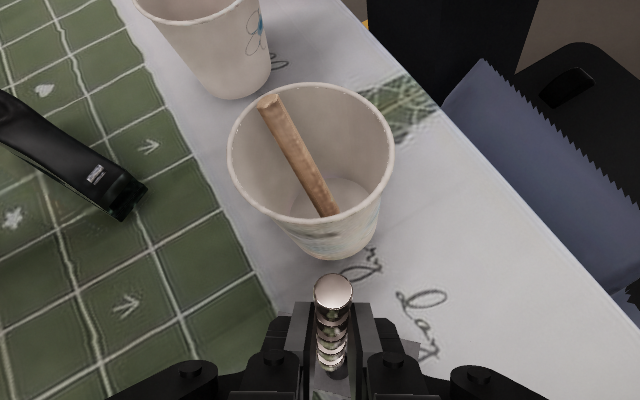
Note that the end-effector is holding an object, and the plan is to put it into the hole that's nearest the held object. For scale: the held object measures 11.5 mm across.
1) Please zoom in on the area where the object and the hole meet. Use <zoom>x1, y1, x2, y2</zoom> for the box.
<zoom>260, 300, 360, 400</zoom>
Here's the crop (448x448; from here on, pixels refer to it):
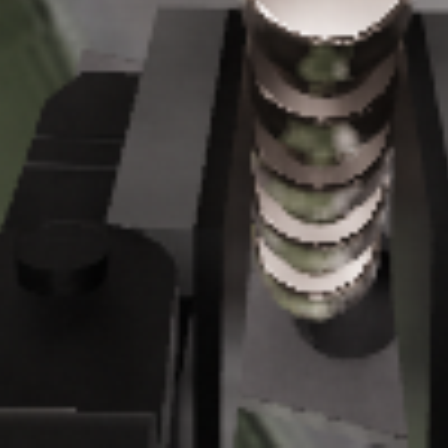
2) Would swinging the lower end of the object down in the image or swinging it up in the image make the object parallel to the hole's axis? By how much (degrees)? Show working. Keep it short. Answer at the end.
Lower end at [314, 278]
50 mm back along its center line: [321, 106]
If it were straight, that would be at [232, 192]
The difference has a component of 85.0 px up in the image
At about 13.62 px/mm, that's 85.0 / 13.62 = 6.2 mm
Its top leans asin(6.2 / 50) = 7° that way, so its lower end points down in the image
Answer: 7 deg up
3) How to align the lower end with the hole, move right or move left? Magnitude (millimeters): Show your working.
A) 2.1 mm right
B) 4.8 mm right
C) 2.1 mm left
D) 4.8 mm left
Lower end at [314, 278], hole at [348, 289]
Gap along the axis ≈ 10.5 mm
Pushed straight in, it lands at [327, 291]
Its miss has a component of 20.9 px left
Scale that way ≈ 9.96 px/mm
Offset = 20.9 / 9.96 = 2.1 mm
Answer: A
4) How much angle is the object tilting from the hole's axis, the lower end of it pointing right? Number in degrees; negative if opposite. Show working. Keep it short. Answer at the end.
Lower end at [314, 278]
50 mm back along its center line: [321, 106]
If it were straight, that would be at [232, 192]
The difference has a component of 88.0 px right
At about 13.2 px/mm, that's 88.0 / 13.2 = 6.7 mm
Its top leans asin(6.7 / 50) = 8° that way, so its lower end points left
Answer: -8
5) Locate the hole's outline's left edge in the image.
[283, 291]
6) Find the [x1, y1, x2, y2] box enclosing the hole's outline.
[284, 222, 413, 359]
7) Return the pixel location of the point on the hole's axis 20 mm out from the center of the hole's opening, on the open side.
[324, 262]
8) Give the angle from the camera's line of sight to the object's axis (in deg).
14
